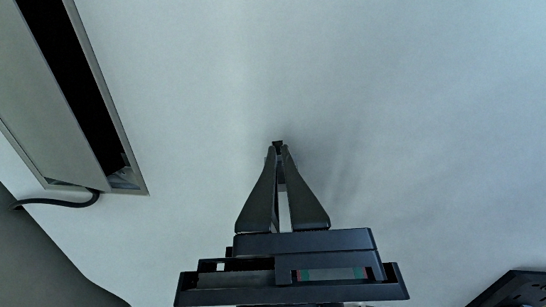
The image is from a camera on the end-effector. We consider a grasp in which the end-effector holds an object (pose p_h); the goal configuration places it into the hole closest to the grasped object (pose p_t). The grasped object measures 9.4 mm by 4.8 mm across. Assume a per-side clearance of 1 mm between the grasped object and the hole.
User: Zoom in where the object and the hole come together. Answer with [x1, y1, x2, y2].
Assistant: [230, 90, 330, 190]
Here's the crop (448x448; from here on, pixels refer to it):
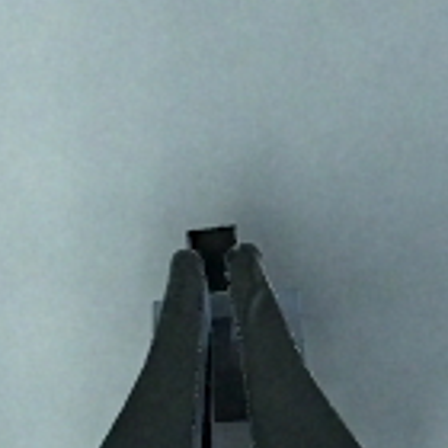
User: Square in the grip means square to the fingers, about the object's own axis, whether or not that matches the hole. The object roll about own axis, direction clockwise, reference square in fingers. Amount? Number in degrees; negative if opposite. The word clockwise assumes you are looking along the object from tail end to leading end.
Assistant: -2
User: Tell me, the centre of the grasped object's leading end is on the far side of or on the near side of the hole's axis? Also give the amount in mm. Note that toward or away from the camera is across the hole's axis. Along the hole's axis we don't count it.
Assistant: 3.2 mm to the far side
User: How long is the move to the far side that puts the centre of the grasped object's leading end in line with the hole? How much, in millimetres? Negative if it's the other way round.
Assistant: -3.2
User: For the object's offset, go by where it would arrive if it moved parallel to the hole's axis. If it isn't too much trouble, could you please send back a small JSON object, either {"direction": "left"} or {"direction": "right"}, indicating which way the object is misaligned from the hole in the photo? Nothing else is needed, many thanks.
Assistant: {"direction": "right"}
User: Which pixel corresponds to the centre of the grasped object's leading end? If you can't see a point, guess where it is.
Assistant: [223, 300]
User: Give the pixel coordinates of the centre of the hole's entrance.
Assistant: [203, 333]
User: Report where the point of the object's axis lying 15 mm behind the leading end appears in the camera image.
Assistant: [215, 257]
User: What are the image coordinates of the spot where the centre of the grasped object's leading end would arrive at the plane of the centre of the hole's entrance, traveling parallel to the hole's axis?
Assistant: [226, 314]
